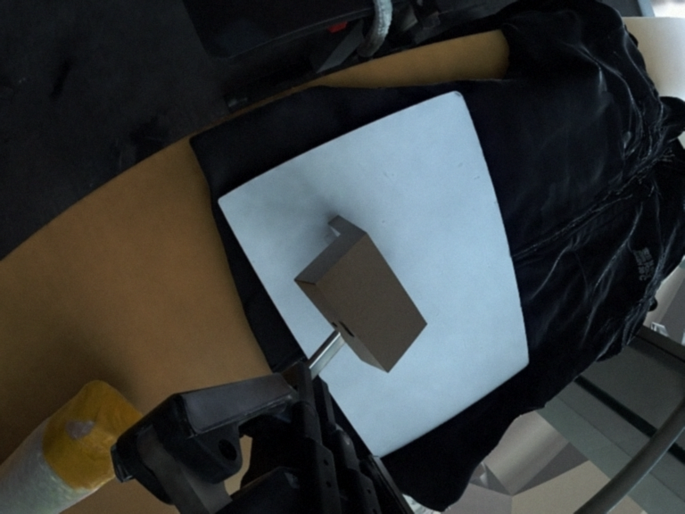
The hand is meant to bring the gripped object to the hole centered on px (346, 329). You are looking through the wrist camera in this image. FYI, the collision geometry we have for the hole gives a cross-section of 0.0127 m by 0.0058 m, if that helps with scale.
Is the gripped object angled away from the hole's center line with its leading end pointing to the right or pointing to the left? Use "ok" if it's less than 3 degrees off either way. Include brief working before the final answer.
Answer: Leading end at (340, 335)
20 mm back along its center line: (316, 363)
If it were straight, that would be at (315, 362)
The difference has a component of 1.1 px to the right
At about 1.92 px/mm, that's 1.1 / 1.92 = 0.6 mm
Its tail end leans asin(0.6 / 20) = 2° that way, so its leading end points to the left
Answer: ok
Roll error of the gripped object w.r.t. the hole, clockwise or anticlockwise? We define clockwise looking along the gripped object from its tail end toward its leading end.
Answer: clockwise
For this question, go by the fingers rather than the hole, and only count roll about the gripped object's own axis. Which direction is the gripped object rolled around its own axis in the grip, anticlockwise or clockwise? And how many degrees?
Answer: 26 degrees clockwise
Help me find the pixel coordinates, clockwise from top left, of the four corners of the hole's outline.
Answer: (337, 320), (342, 322), (355, 337), (349, 335)
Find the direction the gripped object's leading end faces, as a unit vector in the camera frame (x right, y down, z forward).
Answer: [0.63, -0.67, 0.39]
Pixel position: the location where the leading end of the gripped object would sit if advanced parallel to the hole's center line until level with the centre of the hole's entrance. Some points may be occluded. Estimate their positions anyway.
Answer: (348, 327)
